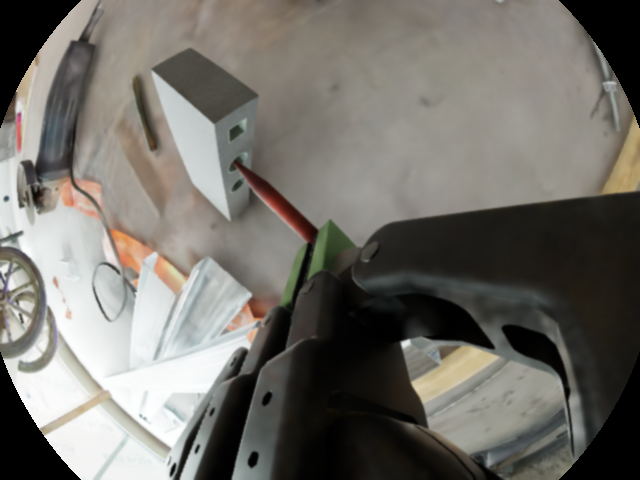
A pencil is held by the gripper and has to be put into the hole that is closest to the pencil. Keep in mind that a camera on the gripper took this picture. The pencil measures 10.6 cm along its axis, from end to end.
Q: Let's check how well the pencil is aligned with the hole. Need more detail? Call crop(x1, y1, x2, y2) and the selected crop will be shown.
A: crop(200, 130, 300, 230)
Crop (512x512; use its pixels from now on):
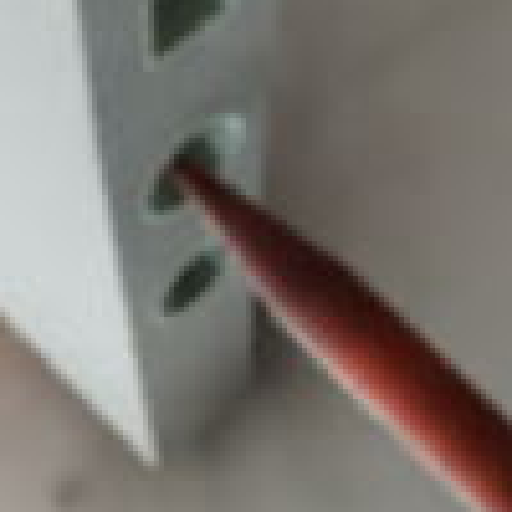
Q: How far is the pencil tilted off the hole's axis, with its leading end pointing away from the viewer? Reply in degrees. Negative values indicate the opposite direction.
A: -1
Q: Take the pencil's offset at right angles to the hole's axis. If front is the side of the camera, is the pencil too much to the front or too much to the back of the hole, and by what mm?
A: Too much to the front, 5.2 mm.
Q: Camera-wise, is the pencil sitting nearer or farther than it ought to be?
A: nearer
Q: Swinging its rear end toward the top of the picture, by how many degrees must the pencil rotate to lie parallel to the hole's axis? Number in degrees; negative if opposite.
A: 1
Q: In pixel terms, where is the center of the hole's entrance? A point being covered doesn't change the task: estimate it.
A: [193, 167]
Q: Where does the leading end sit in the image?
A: [172, 157]
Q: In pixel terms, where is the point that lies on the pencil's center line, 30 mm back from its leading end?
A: [424, 398]
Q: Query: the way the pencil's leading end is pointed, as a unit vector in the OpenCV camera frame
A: [-0.72, -0.69, -0.10]
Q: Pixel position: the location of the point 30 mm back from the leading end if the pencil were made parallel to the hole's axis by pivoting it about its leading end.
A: [427, 394]
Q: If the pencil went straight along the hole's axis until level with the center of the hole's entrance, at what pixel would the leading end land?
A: [171, 156]
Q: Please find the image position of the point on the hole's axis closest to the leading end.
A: [194, 167]
